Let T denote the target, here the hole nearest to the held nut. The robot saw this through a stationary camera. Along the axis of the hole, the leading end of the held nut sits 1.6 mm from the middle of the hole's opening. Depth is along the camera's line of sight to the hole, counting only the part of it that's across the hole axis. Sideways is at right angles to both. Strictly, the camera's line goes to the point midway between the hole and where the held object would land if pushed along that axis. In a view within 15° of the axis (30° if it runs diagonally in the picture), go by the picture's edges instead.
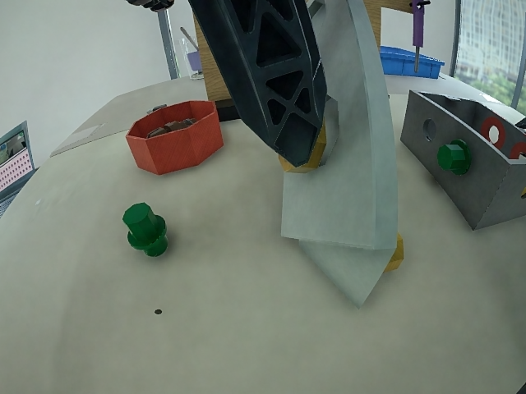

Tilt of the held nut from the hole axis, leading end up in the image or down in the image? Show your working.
Leading end at [310, 140]
10 mm back along its center line: [288, 137]
If it were straight, that would be at [289, 136]
The difference has a component of 1.9 px down in the image
At about 2.4 px/mm, that's 1.9 / 2.4 = 0.8 mm
Its rear end leans asin(0.8 / 10) = 5° that way, so its leading end points up in the image
Final answer: up
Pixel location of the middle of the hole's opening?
[315, 131]
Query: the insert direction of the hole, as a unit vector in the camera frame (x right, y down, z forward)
[0.94, 0.09, 0.32]
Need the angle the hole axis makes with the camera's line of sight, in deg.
61
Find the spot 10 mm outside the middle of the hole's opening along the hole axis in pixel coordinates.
[295, 126]
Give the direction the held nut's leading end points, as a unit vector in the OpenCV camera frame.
[0.96, 0.03, 0.27]
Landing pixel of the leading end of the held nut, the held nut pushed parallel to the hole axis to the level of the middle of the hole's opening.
[313, 141]
